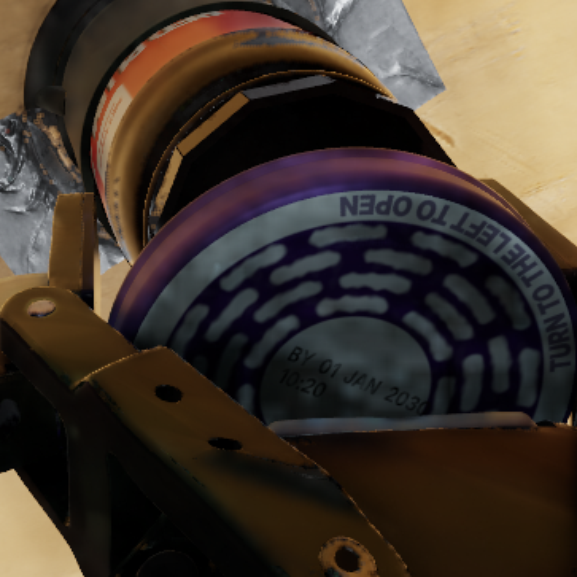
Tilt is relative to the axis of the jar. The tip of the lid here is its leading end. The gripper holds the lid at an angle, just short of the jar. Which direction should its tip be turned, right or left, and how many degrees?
Left, 4 degrees
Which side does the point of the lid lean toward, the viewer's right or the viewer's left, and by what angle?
The viewer's right, 4°
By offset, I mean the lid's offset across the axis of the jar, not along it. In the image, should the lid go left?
No
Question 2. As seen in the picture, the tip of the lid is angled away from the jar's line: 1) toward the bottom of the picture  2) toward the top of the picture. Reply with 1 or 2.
2
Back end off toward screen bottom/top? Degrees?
Toward screen bottom, 6°
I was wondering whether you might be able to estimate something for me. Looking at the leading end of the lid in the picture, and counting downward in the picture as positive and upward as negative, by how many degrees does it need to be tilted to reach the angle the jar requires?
+6°
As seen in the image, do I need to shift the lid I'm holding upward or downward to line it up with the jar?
upward
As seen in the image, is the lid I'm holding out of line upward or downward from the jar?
downward
